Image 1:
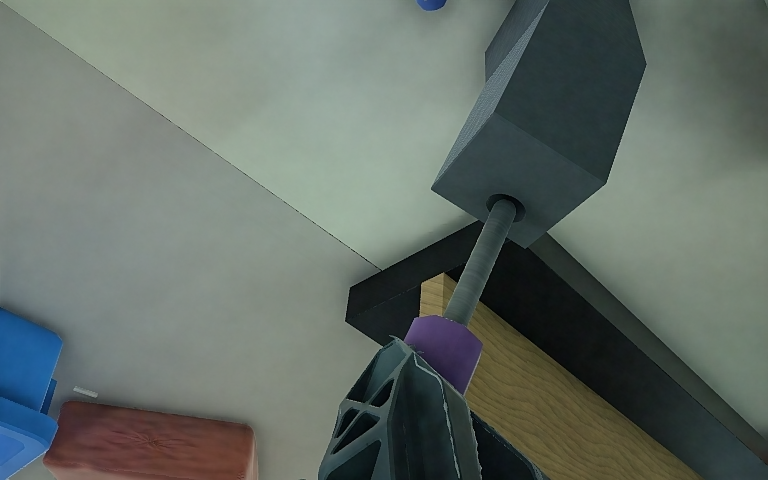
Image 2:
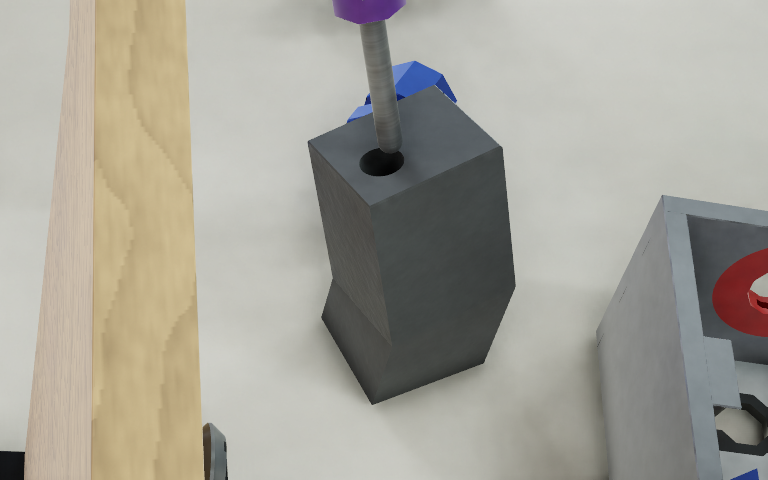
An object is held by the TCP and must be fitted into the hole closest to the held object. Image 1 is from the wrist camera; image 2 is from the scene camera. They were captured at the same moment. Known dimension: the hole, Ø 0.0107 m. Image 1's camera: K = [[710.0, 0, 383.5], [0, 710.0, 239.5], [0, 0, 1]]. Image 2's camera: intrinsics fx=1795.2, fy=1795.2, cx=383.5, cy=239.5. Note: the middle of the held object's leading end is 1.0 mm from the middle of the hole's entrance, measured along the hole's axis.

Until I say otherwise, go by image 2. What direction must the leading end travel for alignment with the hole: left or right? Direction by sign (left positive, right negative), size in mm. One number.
3
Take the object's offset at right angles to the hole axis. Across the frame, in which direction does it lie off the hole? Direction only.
right
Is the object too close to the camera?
No.
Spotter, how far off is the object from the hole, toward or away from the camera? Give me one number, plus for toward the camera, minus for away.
-2 mm
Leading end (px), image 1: (507,202)
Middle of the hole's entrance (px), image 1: (505,208)
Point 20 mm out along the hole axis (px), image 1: (480,267)
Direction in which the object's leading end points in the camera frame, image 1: [0.41, -0.74, 0.53]
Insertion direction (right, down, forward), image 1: [0.40, -0.74, 0.53]
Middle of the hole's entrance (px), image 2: (381,161)
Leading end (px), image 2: (391,150)
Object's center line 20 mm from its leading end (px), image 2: (381,82)
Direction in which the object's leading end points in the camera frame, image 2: [0.12, 0.75, 0.65]
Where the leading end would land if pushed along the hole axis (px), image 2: (392,153)
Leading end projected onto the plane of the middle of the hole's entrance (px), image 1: (509,200)
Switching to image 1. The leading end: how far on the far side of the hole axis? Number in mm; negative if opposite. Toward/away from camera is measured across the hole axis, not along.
-4
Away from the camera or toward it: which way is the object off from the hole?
toward
